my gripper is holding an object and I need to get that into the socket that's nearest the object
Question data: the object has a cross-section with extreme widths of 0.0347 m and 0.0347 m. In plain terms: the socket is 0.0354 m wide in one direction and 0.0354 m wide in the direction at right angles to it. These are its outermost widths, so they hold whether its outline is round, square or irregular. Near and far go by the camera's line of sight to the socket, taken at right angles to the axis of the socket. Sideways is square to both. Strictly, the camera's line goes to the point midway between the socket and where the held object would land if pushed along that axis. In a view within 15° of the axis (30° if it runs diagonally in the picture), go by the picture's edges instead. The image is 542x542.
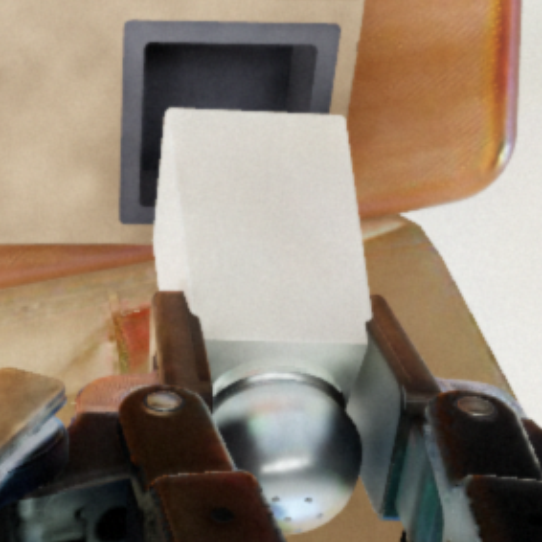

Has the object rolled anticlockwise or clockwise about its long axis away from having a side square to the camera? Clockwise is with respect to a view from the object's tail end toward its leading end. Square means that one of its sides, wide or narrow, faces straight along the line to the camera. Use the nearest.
clockwise
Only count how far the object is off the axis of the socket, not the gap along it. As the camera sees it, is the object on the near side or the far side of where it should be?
the far side
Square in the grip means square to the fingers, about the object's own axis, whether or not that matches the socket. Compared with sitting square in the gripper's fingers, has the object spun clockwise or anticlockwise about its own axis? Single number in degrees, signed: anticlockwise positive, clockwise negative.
-1
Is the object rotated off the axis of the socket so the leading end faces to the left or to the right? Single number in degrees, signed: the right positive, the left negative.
10
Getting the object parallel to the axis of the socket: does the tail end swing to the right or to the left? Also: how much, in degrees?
right, 10°
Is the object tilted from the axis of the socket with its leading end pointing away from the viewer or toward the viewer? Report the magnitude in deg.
toward, 14°
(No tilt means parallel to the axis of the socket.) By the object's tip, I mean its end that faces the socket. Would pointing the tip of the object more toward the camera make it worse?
Yes
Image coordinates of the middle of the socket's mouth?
[225, 128]
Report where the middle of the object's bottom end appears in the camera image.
[243, 182]
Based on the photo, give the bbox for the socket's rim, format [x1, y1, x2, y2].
[138, 42, 318, 207]
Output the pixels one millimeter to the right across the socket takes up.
4.8
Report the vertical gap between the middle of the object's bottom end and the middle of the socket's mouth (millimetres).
13 mm
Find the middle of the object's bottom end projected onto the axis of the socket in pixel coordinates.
[234, 151]
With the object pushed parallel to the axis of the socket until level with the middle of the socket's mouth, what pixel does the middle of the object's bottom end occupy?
[233, 158]
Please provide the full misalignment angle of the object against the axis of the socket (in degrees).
17°
